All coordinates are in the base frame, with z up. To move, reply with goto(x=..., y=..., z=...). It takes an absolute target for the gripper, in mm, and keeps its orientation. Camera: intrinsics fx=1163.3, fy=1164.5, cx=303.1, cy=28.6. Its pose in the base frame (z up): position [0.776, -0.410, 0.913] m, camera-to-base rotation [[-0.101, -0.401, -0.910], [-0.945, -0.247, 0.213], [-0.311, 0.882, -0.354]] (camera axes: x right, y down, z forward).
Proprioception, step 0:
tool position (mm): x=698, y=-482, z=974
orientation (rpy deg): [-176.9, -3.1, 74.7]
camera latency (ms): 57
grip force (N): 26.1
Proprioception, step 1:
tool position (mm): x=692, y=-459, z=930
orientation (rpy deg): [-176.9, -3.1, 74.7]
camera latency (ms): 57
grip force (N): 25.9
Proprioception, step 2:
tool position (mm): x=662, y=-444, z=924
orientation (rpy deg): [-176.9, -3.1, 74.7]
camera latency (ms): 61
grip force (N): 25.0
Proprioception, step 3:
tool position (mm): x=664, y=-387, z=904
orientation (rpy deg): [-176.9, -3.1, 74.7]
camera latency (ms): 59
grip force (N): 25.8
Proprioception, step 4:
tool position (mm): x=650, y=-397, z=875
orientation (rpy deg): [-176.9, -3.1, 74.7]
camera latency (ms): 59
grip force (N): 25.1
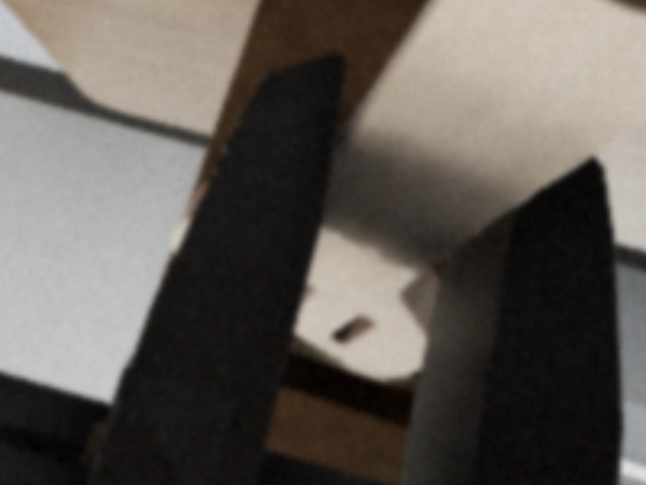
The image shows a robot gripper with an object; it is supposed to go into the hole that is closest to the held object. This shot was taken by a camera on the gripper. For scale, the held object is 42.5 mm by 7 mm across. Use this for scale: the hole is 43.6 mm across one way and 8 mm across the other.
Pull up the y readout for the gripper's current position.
-397
